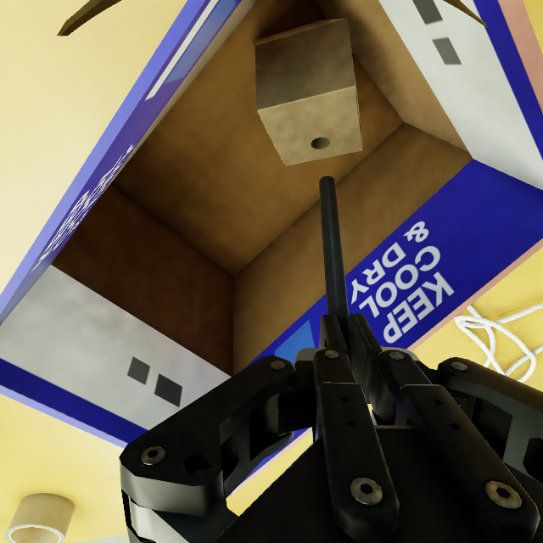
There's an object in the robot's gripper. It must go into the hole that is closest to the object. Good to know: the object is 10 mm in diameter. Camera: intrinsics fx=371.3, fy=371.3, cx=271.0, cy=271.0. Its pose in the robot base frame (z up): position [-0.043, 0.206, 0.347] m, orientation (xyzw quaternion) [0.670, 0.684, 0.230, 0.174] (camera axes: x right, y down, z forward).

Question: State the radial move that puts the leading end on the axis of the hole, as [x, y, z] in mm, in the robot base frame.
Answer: [7.9, 0.4, -6.6]

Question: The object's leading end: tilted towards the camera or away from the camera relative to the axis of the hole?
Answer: away

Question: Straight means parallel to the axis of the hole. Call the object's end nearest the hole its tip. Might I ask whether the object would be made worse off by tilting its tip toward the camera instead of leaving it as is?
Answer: No

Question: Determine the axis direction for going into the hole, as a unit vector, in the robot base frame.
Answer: [-0.64, 0.00, -0.77]

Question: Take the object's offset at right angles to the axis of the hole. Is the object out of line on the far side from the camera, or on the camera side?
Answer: On the camera side, 10 mm.

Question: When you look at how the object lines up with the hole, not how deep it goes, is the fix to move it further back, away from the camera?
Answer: Yes

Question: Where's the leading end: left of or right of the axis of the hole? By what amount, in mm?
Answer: right, 2 mm

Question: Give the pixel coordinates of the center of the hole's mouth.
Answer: (320, 143)

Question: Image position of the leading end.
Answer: (326, 179)

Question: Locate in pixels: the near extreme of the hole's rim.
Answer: (319, 137)

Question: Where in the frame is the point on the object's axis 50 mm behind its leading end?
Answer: (332, 245)

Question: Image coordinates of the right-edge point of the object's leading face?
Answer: (334, 178)

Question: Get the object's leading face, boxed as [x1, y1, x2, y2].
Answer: [319, 173, 334, 185]

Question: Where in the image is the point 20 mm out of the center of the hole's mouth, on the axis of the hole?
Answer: (322, 169)

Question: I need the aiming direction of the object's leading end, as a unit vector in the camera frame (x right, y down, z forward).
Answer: [0.02, -0.84, 0.54]

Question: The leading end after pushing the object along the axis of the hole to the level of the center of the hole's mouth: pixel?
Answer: (323, 133)
